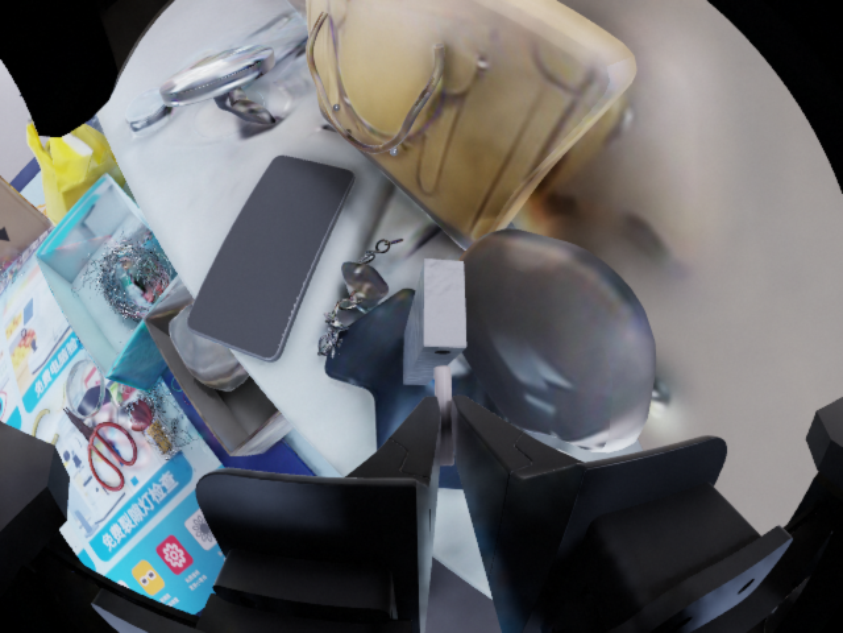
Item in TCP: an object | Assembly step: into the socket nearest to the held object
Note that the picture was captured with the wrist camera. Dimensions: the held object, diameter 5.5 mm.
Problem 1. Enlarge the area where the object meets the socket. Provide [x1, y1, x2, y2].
[370, 340, 510, 480]
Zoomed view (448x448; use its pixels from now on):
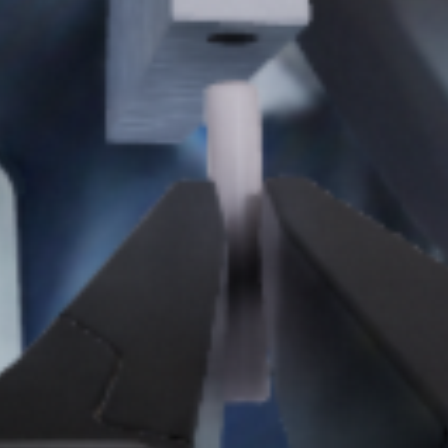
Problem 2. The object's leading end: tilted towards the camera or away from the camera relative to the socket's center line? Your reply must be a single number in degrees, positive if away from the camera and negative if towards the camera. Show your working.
If it were straight, the object would be seen about 80° from end-on
It's seen about 75° from end-on
Its back end leans 80 - 75 = 5° towards the camera, so its leading end points away from the camera
Final answer: +5
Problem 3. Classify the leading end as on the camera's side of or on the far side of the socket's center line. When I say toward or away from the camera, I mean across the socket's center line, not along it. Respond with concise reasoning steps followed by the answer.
Leading end at [232, 86], socket at [233, 38]
Gap along the axis ≈ 6.3 mm
Pushed straight in, it lands at [231, 28]
Its miss has a component of 10.4 px towards the camera
Scale that way ≈ 2.04 px/mm
Offset = 10.4 / 2.04 = 5.1 mm
Final answer: camera's side
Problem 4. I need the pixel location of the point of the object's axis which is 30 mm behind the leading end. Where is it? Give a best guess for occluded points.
[240, 374]
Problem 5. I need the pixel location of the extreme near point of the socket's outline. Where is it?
[233, 32]
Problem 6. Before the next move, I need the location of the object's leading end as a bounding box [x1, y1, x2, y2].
[206, 79, 258, 93]
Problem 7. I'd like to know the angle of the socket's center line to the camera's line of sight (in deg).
77°
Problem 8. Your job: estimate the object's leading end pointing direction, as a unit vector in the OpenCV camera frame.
[-0.01, -0.92, 0.40]
